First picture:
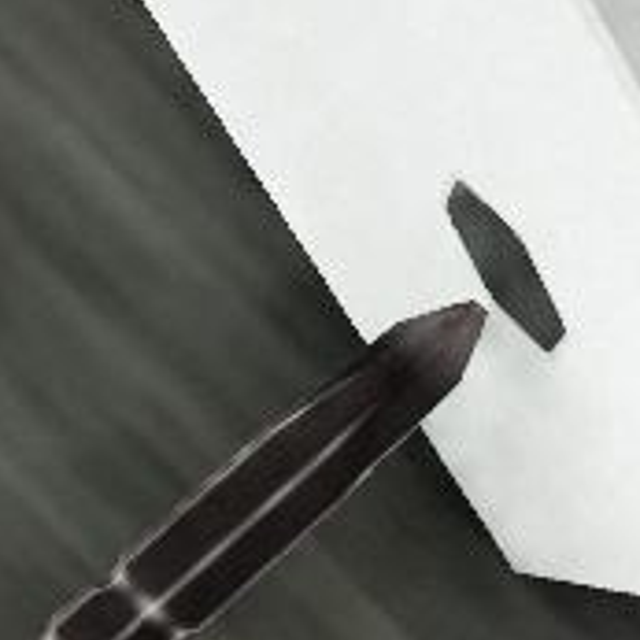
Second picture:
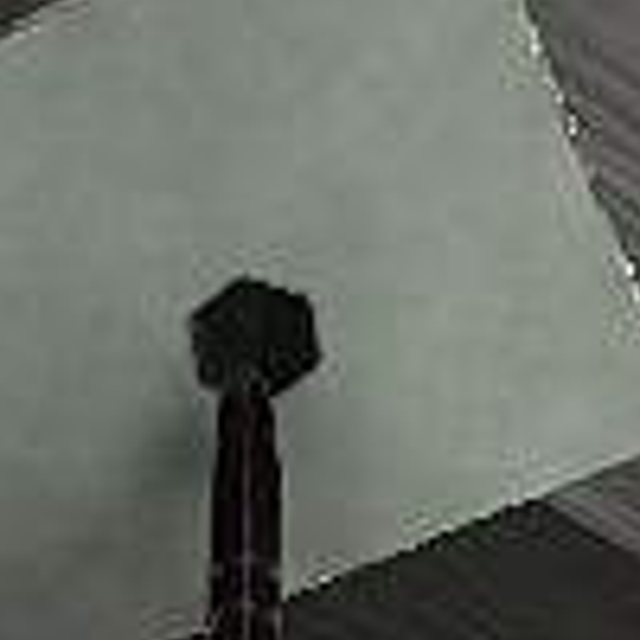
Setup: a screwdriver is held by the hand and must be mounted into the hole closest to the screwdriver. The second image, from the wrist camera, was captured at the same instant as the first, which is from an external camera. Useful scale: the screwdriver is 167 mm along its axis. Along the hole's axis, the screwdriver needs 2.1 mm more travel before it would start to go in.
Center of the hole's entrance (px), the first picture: (505, 268)
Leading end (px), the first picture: (481, 305)
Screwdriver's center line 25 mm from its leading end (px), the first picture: (157, 596)
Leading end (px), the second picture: (248, 369)
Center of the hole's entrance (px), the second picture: (254, 341)
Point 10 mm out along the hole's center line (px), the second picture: (256, 394)
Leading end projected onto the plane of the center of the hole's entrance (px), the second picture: (248, 358)
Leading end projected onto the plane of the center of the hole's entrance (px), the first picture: (510, 288)
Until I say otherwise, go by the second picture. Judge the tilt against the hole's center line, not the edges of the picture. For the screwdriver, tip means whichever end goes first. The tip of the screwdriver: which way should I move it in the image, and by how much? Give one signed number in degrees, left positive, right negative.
2°
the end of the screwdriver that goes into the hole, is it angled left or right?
right
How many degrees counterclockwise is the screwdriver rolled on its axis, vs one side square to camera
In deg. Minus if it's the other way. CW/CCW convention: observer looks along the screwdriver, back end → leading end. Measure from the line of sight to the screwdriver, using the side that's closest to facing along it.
13
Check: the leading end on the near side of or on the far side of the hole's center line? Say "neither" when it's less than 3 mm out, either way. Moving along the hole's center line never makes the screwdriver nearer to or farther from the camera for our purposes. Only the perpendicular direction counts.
neither
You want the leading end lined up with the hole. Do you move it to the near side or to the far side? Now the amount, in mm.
Near side, 2 mm
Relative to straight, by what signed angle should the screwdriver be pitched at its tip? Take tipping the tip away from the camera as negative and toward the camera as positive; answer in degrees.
-13°
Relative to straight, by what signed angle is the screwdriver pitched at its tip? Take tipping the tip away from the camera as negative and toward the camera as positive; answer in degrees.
+13°
